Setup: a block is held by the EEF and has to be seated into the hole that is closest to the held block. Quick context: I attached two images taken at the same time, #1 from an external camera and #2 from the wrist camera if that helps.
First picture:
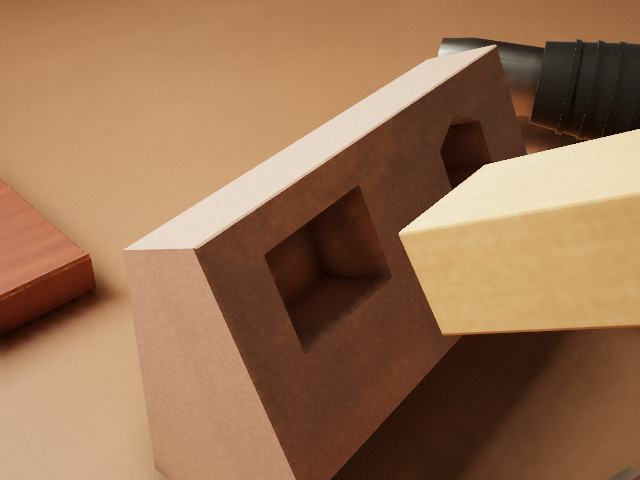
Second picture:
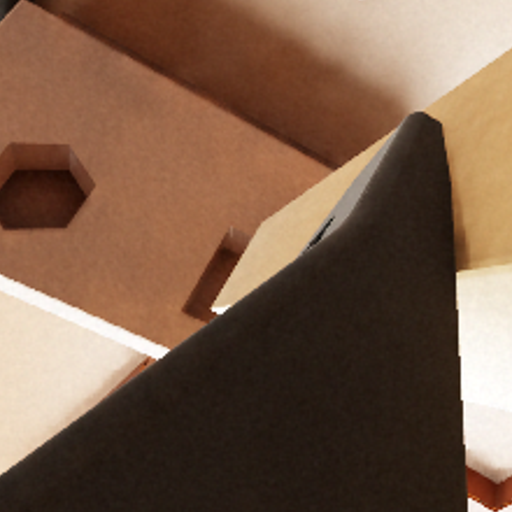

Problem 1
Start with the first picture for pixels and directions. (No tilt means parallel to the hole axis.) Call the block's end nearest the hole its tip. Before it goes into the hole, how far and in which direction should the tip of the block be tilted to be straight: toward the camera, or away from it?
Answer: 4° toward the camera

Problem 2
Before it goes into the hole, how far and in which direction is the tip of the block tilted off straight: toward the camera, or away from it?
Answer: 4° away from the camera

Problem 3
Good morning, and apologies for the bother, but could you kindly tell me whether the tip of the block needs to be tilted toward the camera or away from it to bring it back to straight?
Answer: Toward

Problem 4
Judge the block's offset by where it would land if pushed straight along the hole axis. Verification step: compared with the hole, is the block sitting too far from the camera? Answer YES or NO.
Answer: NO

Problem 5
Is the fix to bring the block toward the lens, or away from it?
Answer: Away from the lens, 5.3 mm.

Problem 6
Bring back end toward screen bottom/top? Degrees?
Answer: Toward screen bottom, 6°

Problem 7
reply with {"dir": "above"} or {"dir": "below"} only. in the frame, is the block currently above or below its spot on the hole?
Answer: {"dir": "above"}
